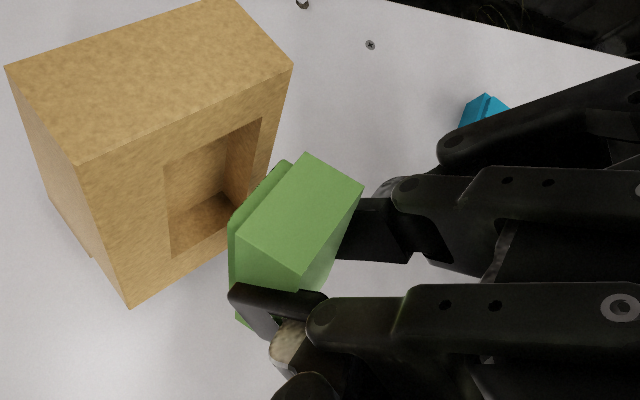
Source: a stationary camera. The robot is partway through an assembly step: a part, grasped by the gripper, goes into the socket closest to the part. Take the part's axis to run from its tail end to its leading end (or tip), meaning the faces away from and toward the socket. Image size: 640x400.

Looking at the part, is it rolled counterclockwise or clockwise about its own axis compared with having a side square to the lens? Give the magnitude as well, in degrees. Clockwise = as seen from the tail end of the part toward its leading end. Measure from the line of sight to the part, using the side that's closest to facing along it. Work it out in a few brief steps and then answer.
Across its leading end, its midline runs from (227, 268) to (277, 208)
Square to the camera, that would run from (229, 273) to (276, 201)
So it's rolled about 24° clockwise
So: Clockwise, 24°

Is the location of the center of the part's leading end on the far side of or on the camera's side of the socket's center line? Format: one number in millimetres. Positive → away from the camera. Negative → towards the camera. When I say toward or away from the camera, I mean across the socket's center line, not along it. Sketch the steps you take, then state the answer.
Leading end at (253, 237), socket at (211, 196)
Gap along the axis ≈ 21.4 mm
Pushed straight in, it lands at (214, 187)
Its miss has a component of 5.4 px towards the camera
Scale that way ≈ 1.19 px/mm
Offset = 5.4 / 1.19 = 4.5 mm
So: -4.5

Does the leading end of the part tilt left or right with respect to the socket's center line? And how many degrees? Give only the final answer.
Left, 18°
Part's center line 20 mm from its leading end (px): (306, 271)
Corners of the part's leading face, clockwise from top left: (285, 153), (271, 247), (228, 302), (225, 220)
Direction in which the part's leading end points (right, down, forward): [-0.84, -0.51, 0.17]
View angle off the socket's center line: 67°
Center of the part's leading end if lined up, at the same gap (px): (249, 245)
